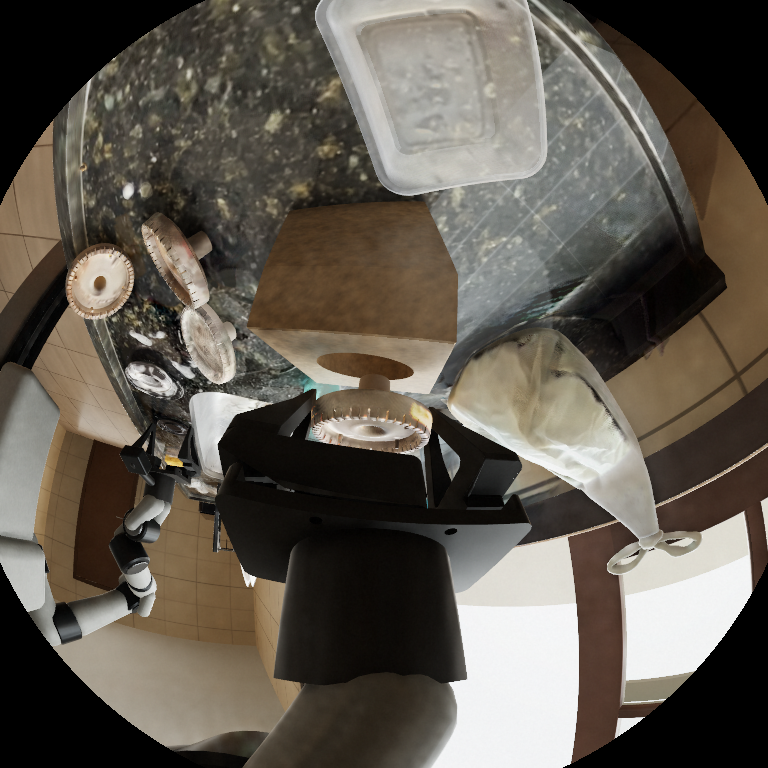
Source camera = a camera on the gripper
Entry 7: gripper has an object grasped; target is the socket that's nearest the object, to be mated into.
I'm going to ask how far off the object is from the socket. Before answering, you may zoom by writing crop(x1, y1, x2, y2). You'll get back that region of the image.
crop(270, 330, 510, 570)
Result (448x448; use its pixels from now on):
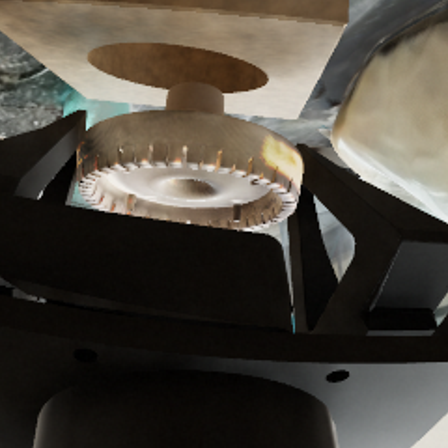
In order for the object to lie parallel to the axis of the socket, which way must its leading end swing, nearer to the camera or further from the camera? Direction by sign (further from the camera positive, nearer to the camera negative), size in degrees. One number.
-18
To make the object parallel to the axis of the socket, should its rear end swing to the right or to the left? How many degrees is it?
Left, 1°
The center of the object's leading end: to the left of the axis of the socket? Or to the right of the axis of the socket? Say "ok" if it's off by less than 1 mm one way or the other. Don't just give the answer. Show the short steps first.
Leading end at (195, 96), socket at (177, 71)
Gap along the axis ≈ 7.2 mm
Pushed straight in, it lands at (198, 74)
Its miss has a component of 21.3 px to the right
Scale that way ≈ 3.0 px/mm
Offset = 21.3 / 3.0 = 7.1 mm
Answer: Right
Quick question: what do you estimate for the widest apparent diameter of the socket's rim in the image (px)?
183 px
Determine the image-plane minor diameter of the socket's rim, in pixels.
46 px
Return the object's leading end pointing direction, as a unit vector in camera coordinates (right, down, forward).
[0.06, -0.87, 0.49]
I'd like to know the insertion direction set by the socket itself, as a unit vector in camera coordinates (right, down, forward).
[0.11, -0.97, 0.20]
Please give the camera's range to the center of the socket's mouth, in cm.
18.1 cm
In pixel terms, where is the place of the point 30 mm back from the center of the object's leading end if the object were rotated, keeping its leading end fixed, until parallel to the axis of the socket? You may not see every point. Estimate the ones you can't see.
(185, 186)
